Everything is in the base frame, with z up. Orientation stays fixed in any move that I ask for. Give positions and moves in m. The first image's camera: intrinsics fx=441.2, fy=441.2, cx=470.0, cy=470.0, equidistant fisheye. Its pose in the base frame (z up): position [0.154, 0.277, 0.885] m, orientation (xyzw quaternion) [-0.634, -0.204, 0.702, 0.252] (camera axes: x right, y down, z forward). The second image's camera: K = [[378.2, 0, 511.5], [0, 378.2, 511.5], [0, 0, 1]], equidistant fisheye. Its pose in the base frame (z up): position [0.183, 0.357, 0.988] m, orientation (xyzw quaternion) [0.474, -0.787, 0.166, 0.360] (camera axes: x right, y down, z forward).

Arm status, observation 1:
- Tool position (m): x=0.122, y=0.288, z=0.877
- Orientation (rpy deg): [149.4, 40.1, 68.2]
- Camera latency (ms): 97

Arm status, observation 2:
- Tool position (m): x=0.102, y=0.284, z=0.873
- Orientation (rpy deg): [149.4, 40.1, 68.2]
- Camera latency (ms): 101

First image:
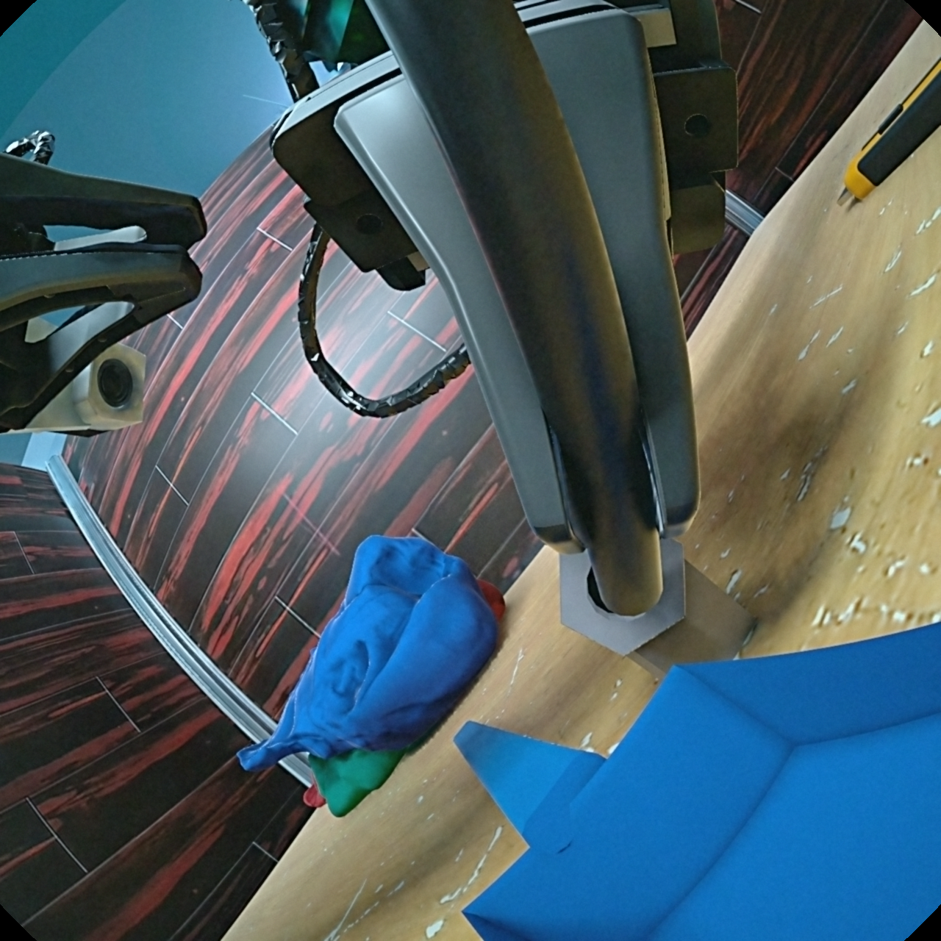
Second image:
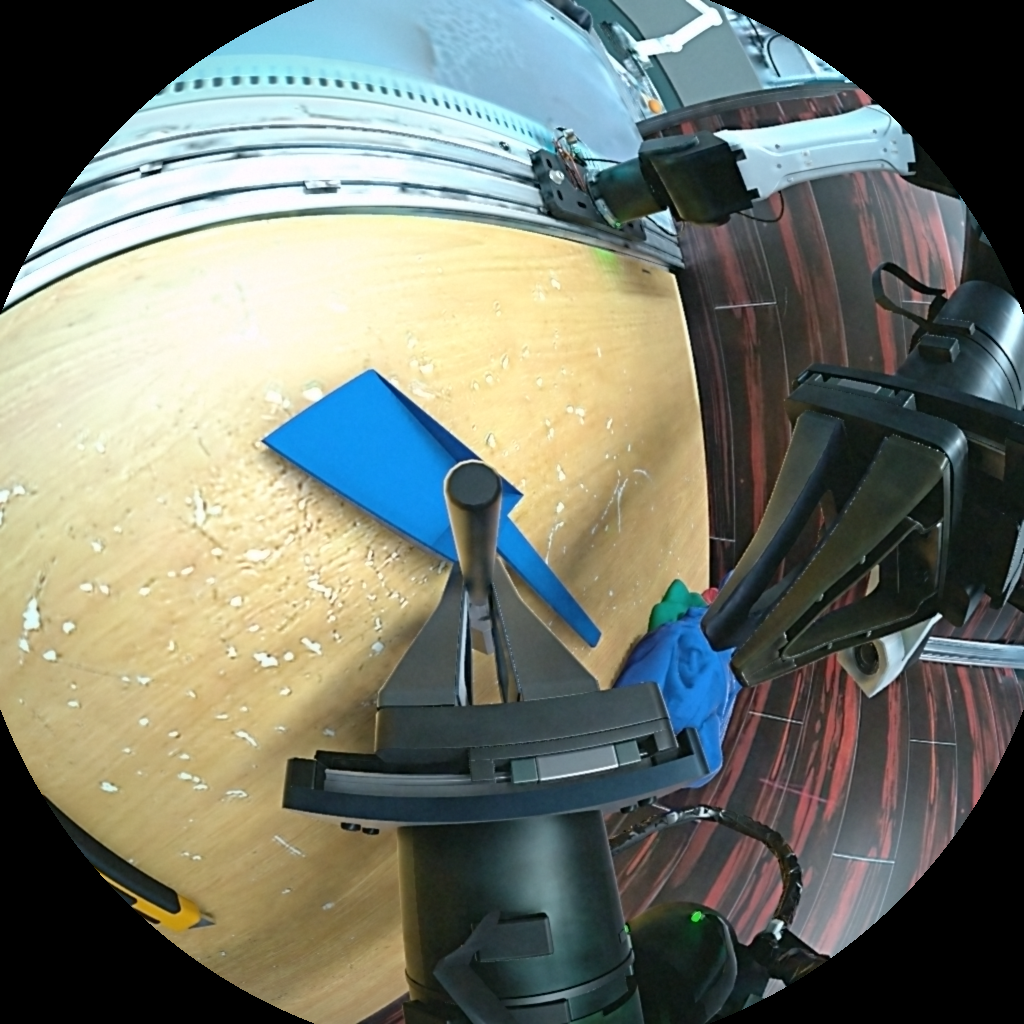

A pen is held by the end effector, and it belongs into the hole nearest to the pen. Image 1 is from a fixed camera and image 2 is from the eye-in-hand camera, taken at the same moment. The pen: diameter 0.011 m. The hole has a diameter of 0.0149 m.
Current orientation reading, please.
[149.4, 40.1, 68.2]

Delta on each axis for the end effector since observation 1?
x=-0.020, y=-0.004, z=-0.004
